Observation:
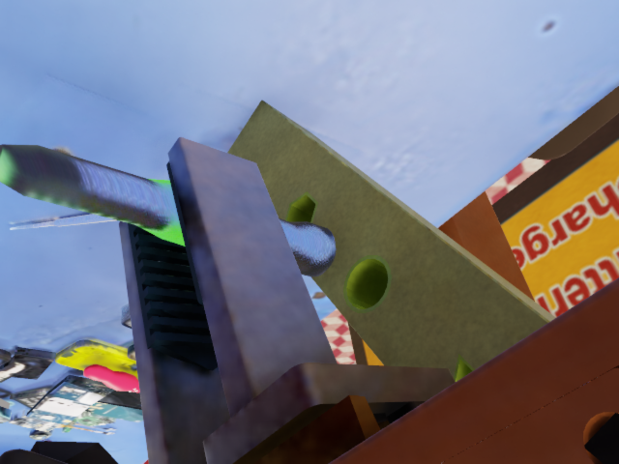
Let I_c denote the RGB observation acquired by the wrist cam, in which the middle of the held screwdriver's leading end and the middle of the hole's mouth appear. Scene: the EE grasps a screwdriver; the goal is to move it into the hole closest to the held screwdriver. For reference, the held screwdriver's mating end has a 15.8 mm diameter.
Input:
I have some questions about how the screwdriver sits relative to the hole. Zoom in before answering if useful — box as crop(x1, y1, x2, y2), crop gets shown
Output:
crop(270, 200, 430, 360)
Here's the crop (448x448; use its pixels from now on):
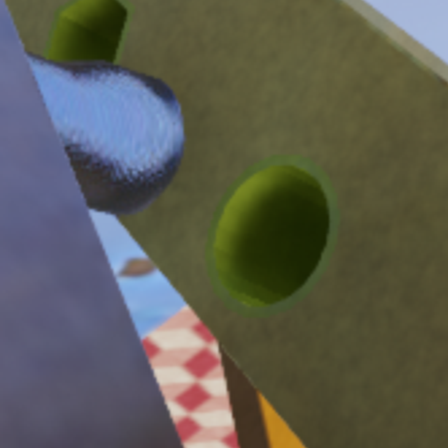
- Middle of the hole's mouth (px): (270, 234)
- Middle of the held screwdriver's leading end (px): (150, 150)
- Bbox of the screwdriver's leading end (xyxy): [110, 91, 192, 209]
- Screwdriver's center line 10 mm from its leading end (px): (83, 131)
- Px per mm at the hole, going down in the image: 8.3
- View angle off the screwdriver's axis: 48.6°
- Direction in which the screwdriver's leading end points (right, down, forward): [0.74, 0.23, 0.63]
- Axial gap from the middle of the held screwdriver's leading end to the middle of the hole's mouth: 23.3 mm
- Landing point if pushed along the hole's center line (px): (280, 212)
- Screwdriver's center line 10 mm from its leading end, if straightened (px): (87, 120)
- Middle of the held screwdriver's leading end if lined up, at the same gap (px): (139, 174)
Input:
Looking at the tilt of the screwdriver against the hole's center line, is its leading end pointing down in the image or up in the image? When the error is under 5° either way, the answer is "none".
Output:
Up
